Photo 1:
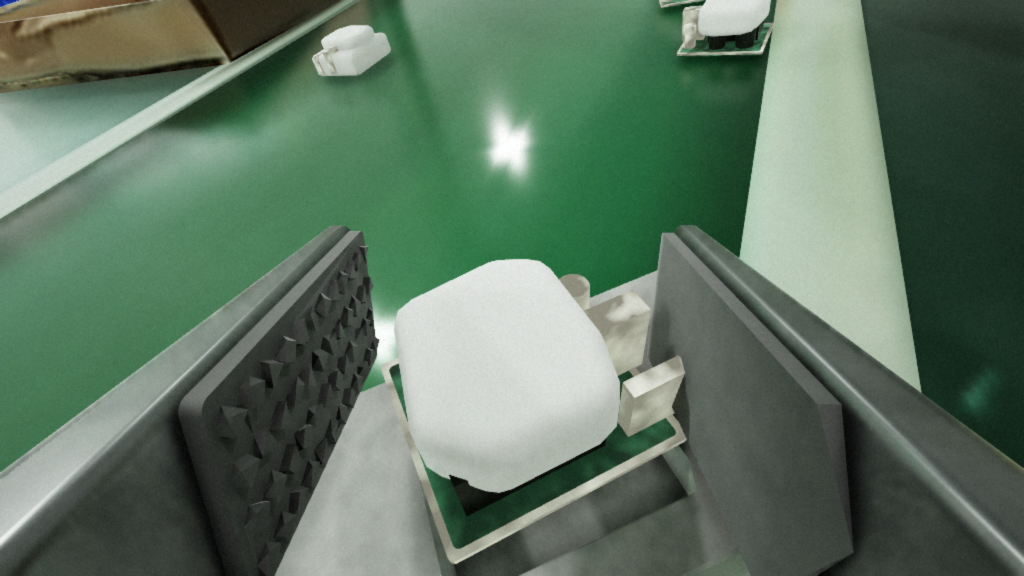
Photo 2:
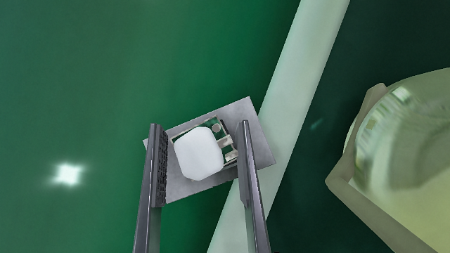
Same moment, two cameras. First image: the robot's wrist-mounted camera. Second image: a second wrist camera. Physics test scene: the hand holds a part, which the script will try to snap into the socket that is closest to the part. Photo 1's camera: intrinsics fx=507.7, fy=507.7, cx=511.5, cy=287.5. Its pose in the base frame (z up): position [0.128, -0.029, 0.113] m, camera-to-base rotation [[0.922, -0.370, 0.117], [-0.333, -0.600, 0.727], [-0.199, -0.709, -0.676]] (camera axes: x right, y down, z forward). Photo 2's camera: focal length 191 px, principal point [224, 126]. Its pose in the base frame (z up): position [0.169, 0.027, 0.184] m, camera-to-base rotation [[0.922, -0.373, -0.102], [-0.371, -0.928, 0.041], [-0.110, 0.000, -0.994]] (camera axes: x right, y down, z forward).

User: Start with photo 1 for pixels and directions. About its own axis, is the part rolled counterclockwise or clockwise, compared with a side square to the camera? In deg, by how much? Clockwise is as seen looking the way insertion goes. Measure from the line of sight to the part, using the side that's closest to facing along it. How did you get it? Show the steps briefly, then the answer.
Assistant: Across its leading end, its midline runs from [412, 454] to [628, 353]
Square to the camera, that would run from [406, 417] to [645, 385]
So it's rolled about 20° counterclockwise
Answer: counterclockwise, 20 degrees
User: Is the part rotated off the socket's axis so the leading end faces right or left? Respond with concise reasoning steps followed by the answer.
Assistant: Leading end at [526, 401]
20 mm back along its center line: [516, 330]
If it were straight, that would be at [502, 326]
The difference has a component of 12.4 px right
At about 6.74 px/mm, that's 12.4 / 6.74 = 1.8 mm
Its back end leans asin(1.8 / 20) = 5° that way, so its leading end points left
Answer: left
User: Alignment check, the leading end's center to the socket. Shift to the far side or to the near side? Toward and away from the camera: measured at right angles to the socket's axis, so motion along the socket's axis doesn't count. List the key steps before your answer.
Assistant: Photo 1: leading end at [526, 401], socket at [535, 440]
Photo 2: leading end at [205, 147], socket at [207, 150]
Let g be the gap along the axis, d the offset away from photo 1's camera, and s the offset to the right in photo 1
s ≈ 0.6 mm
In photo 1 it looks 6.8 mm out along the axis: 0.51 g + 0.86 d - 0.01 s = 6.8
In photo 2 it looks -2.6 mm across the axis (down is positive): -0.96 d + 0.27 s = -2.6
Solving: g = 8.5 mm, d = 2.9 mm
Answer: near side
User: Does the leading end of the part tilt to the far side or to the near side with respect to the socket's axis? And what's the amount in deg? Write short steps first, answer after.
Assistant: Leading end at [526, 401]
20 mm back along its center line: [516, 330]
If it were straight, that would be at [502, 326]
The difference has a component of 8.0 px to the near side
At about 4.93 px/mm, that's 8.0 / 4.93 = 1.6 mm
Its back end leans asin(1.6 / 20) = 5° that way, so its leading end points to the far side
Answer: far side, 5 degrees
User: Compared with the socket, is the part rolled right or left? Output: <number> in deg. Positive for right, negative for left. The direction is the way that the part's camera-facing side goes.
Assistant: 5
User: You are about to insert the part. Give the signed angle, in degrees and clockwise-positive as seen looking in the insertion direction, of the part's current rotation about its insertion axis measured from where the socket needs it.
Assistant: -5°
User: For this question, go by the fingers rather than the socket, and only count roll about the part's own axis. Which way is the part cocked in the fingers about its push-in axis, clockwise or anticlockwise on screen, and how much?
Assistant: anticlockwise, 25°
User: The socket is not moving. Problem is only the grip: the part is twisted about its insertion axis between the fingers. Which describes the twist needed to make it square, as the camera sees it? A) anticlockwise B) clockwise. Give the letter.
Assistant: B
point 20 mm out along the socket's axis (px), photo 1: [514, 376]
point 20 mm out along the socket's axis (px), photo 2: [202, 153]
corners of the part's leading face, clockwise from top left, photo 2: [169, 138], [218, 113], [240, 156], [192, 181]
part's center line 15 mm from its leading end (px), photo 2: [203, 151]
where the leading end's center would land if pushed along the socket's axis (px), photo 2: [207, 146]
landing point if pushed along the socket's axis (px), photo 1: [534, 426]
